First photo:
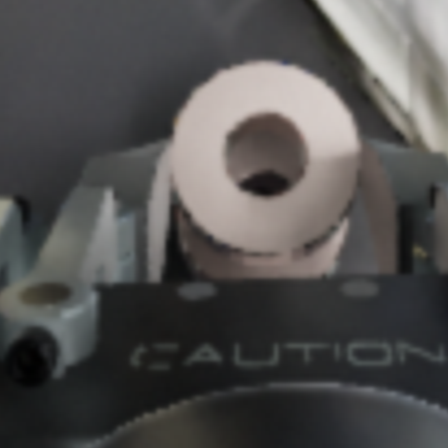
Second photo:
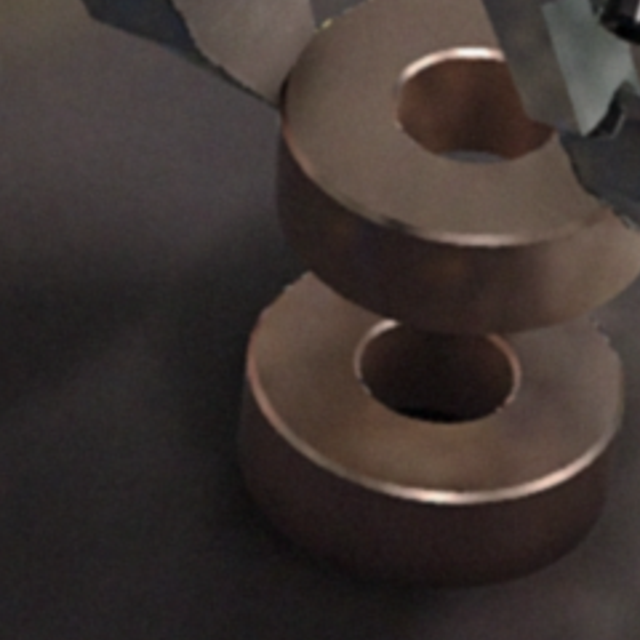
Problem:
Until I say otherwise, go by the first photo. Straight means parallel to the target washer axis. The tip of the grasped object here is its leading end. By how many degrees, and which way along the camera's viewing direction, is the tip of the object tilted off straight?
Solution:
5° away from the camera
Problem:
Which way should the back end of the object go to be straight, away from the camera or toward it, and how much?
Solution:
Away from the camera, 5 degrees.
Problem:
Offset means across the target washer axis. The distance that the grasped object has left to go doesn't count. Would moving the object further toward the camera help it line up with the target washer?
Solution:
Yes
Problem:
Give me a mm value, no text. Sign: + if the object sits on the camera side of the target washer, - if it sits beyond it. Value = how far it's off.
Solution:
-3.1
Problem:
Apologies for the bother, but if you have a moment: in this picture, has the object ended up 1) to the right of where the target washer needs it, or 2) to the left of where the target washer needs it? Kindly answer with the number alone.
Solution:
2
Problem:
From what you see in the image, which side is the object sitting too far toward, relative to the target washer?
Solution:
The left
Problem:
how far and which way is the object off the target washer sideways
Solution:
0.7 mm left
